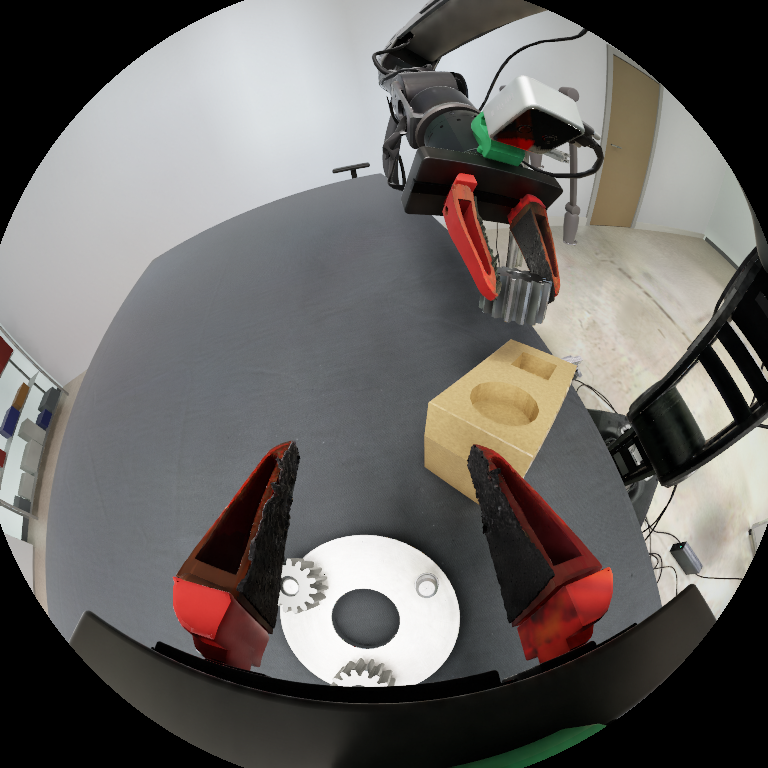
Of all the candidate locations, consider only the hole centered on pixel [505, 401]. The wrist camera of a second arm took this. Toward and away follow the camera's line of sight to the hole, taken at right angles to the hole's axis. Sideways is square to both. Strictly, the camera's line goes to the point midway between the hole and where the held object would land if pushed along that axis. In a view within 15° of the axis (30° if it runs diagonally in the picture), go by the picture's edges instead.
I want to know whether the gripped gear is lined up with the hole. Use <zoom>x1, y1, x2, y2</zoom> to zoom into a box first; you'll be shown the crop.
<zoom>380, 190, 620, 430</zoom>
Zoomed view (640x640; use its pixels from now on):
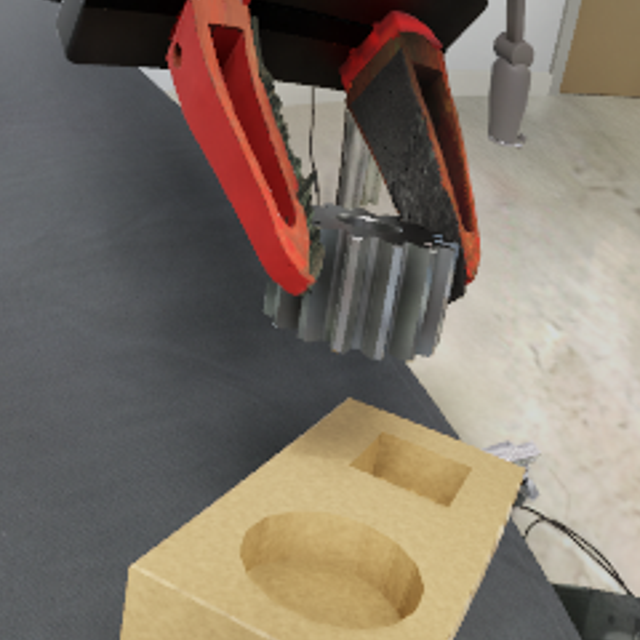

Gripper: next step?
Shift the gripped gear 8.8 mm right and 31.6 mm closer to the camera. Then push it straight in.
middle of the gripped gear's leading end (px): [351, 326]
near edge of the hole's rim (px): [318, 623]
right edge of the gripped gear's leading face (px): [437, 348]
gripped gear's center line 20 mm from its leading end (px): [365, 244]
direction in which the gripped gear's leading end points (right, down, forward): [0.01, 0.82, 0.57]
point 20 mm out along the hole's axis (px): [355, 487]
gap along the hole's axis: 44.6 mm
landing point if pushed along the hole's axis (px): [316, 489]
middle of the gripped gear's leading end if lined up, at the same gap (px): [381, 379]
